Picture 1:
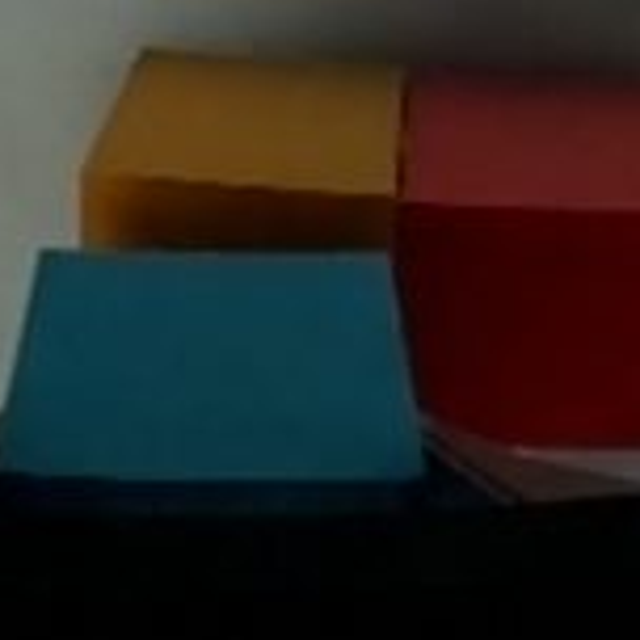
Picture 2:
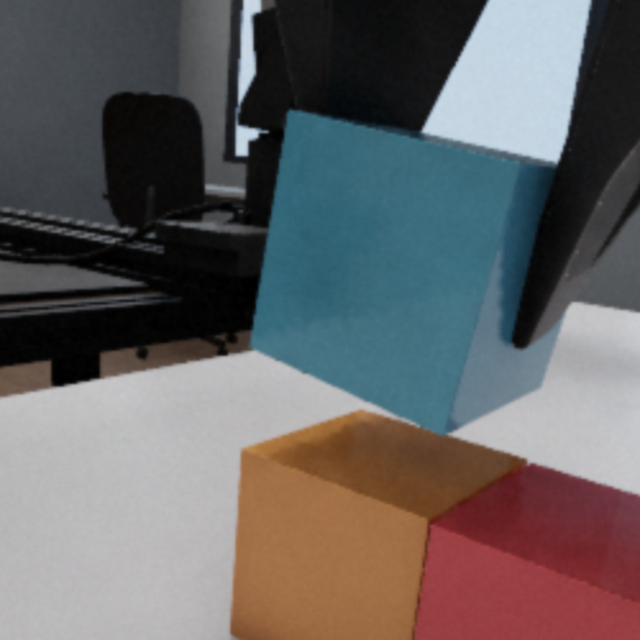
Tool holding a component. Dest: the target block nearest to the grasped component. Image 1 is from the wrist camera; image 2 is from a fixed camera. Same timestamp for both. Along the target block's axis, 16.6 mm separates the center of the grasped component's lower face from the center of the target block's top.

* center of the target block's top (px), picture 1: [229, 311]
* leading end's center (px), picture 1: [210, 384]
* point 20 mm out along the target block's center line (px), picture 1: [205, 401]
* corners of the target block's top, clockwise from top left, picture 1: [77, 165], [396, 194], [372, 439], [80, 408]
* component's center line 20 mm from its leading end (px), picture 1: [208, 492]
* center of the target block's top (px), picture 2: [388, 453]
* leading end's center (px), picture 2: [400, 369]
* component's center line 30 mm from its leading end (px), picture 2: [441, 204]
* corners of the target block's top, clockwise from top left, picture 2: [238, 447], [361, 408], [530, 459], [429, 520]
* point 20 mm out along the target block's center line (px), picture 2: [401, 351]
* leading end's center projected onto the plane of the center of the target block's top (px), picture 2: [389, 453]
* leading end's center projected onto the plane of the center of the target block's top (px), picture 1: [230, 310]
